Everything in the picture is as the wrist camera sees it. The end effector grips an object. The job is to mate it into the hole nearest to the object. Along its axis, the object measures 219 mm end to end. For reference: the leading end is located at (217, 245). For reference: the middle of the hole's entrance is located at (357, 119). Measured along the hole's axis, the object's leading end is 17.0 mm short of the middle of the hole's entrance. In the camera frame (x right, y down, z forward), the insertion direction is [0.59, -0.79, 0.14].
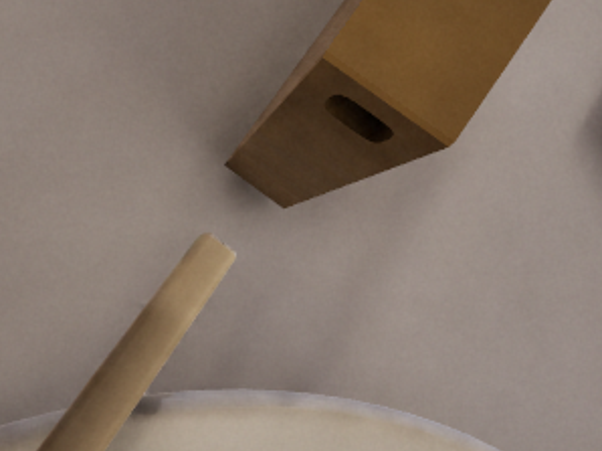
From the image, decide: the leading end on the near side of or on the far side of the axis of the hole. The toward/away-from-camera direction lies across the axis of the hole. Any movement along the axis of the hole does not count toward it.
near side
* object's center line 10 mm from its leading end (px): (148, 341)
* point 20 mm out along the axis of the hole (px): (229, 299)
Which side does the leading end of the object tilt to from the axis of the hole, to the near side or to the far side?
far side
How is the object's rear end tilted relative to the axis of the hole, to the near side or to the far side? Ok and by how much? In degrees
near side, 8 deg
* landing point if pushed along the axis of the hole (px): (329, 90)
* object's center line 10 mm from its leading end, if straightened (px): (148, 341)
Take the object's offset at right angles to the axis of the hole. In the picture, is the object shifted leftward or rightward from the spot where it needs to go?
It's shifted leftward.
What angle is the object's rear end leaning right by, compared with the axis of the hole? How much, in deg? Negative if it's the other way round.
0
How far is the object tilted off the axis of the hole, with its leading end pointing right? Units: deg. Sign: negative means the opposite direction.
0
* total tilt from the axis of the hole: 8 deg
